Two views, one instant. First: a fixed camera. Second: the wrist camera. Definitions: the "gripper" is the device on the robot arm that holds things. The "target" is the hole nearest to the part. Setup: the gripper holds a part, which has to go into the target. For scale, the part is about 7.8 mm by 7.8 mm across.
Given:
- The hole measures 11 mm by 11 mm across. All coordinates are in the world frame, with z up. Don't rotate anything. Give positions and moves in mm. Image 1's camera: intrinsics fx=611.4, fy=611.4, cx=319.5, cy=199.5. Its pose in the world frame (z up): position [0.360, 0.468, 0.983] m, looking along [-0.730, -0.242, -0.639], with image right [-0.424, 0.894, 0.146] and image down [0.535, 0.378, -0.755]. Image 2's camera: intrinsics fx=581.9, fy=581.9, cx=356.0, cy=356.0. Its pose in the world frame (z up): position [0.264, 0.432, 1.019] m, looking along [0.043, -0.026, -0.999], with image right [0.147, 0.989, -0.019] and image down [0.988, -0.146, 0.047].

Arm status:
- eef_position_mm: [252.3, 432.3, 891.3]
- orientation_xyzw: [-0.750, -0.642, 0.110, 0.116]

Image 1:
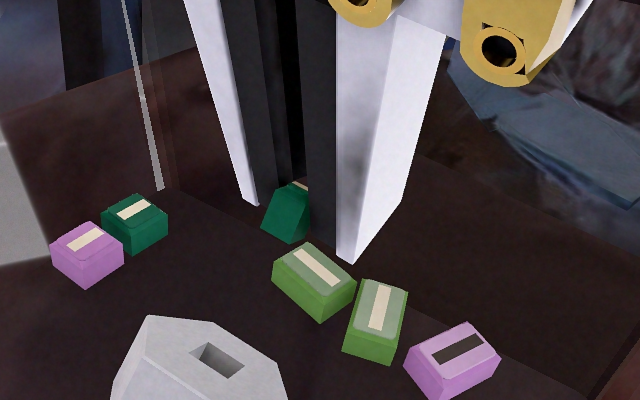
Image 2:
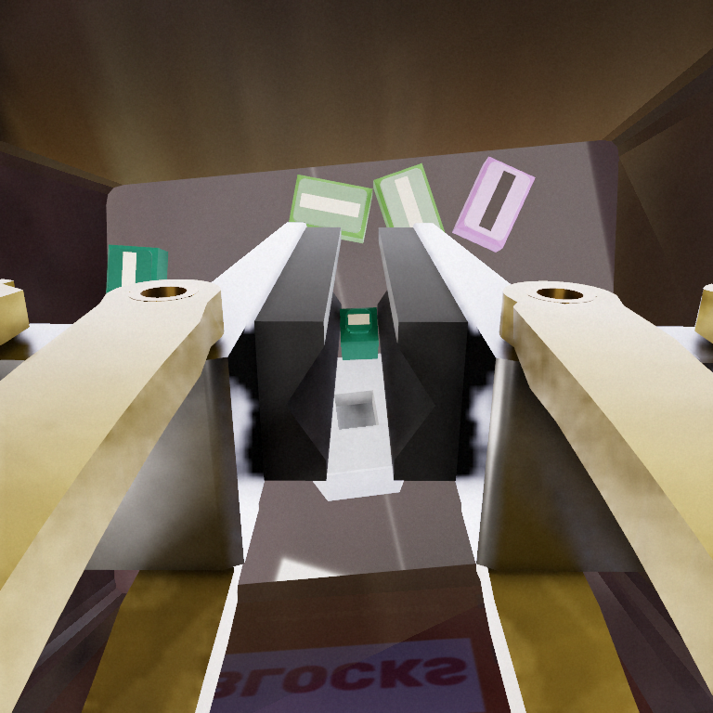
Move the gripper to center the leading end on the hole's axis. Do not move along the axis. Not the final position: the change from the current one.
[-1.4, -0.1, -1.0]
